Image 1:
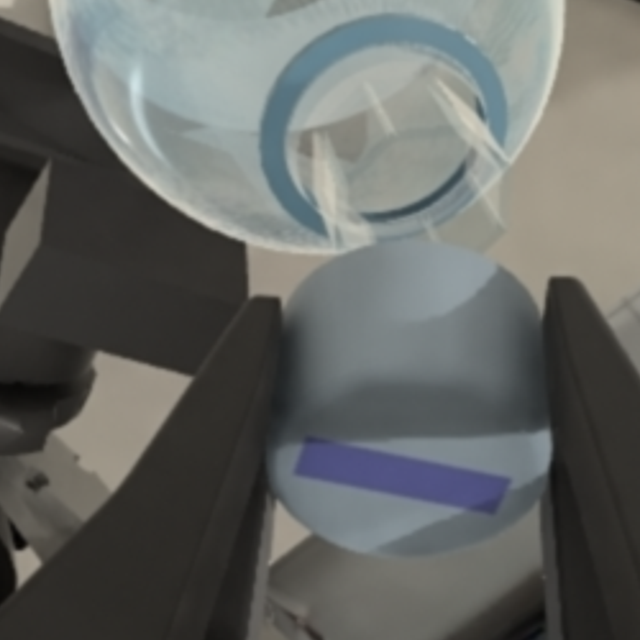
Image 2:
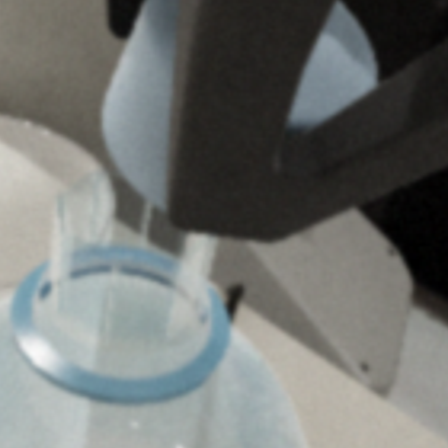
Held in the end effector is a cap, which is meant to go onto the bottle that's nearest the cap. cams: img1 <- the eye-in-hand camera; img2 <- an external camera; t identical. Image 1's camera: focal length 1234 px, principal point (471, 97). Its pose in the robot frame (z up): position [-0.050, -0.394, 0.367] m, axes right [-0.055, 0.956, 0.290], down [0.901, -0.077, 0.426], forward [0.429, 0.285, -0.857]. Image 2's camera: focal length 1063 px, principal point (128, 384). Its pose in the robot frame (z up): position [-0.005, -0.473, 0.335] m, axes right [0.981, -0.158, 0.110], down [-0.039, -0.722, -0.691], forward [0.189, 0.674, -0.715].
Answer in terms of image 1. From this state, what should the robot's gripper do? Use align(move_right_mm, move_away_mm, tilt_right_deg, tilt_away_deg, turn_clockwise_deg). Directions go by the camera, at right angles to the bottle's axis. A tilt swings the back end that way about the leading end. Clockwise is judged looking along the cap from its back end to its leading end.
align(7.6, -4.5, 17, -1, 0)
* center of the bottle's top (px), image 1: (424, 208)
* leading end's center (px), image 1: (411, 343)
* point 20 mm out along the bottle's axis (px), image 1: (474, 306)
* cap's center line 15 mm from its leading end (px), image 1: (409, 453)
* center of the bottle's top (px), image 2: (136, 215)
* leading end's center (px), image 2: (213, 141)
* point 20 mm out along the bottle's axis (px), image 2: (154, 84)
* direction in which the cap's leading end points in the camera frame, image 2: [-0.27, 0.48, 0.83]
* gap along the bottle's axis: 15 mm
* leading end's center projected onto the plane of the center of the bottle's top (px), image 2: (194, 239)
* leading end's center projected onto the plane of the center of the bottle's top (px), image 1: (379, 264)
